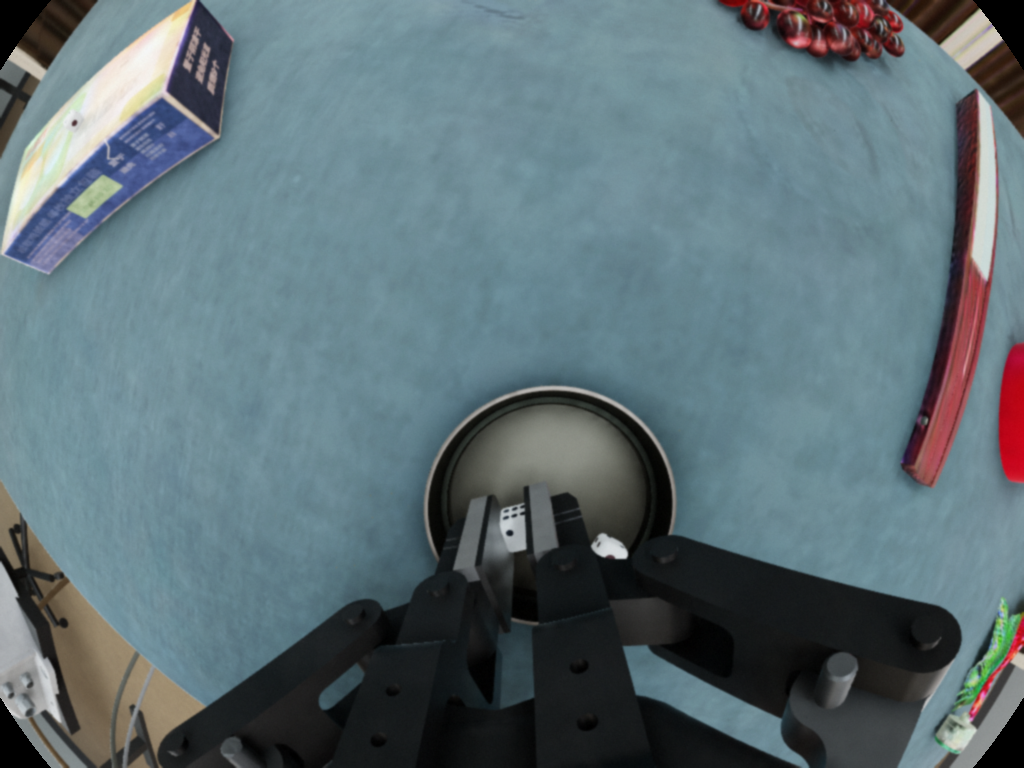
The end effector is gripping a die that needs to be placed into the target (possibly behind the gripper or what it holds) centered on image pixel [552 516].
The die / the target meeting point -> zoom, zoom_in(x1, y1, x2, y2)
zoom_in(300, 208, 860, 768)
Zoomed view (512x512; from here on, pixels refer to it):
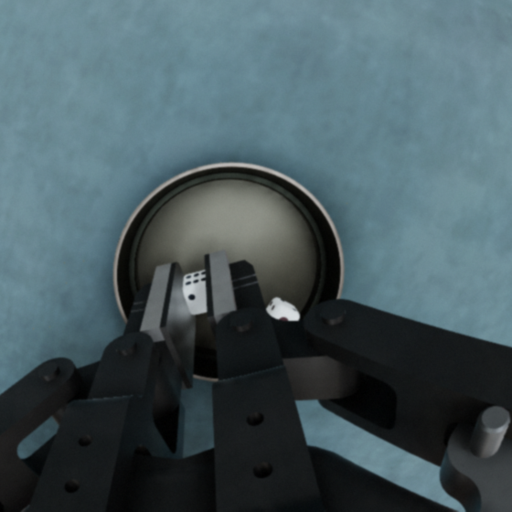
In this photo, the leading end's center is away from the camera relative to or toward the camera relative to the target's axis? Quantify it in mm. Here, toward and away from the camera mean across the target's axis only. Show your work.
Leading end at (201, 283), target at (230, 281)
Gap along the axis ≈ 3.6 mm
Pushed straight in, it lands at (201, 280)
Its miss has a component of 3.6 px toward the camera
Scale that way ≈ 2.72 px/mm
Offset = 3.6 / 2.72 = 1.3 mm
Answer: toward, 1.3 mm
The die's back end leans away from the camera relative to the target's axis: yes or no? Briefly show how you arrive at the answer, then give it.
If it were straight, the die would be seen about 17° from end-on
It's seen about 31° from end-on
Its back end leans 31 - 17 = 14° away from the camera, so its leading end points toward the camera
Answer: yes
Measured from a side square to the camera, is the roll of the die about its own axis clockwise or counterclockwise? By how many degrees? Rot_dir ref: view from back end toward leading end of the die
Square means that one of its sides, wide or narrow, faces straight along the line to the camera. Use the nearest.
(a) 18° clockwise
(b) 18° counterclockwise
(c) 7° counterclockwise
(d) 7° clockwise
b
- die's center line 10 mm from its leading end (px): (201, 299)
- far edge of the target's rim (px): (234, 379)
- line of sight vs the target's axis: 18°
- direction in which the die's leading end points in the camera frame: [0.02, -0.22, 0.98]
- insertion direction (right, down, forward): [0.04, 0.02, 1.00]
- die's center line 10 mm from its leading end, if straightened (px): (200, 292)
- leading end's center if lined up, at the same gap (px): (231, 285)
